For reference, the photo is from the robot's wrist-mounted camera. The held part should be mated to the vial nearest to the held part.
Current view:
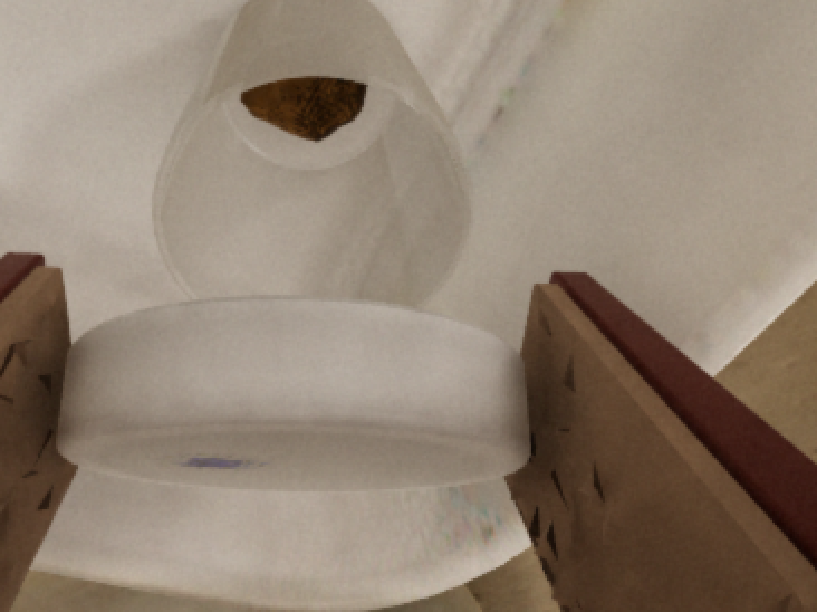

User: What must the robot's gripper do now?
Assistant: Tilt the held part's back end 31° toward the viewer, pivoting on its leading end. Move the held part 2.0 mm to the right and 3.9 mm toward the viewer. Then slide it straight on.
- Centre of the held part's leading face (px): (297, 377)
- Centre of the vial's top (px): (313, 228)
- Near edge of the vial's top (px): (312, 65)
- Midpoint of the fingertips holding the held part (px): (296, 372)
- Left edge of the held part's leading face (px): (79, 373)
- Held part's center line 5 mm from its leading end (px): (295, 426)
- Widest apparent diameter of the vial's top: 324 px
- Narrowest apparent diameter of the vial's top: 281 px
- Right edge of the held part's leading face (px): (514, 380)
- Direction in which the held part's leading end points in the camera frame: [0.02, -0.92, 0.38]
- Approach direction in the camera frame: [-0.02, -0.59, 0.80]
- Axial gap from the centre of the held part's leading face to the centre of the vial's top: 22.3 mm
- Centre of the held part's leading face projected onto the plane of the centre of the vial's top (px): (297, 255)
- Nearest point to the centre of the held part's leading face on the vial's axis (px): (317, 347)
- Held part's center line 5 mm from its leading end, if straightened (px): (297, 413)
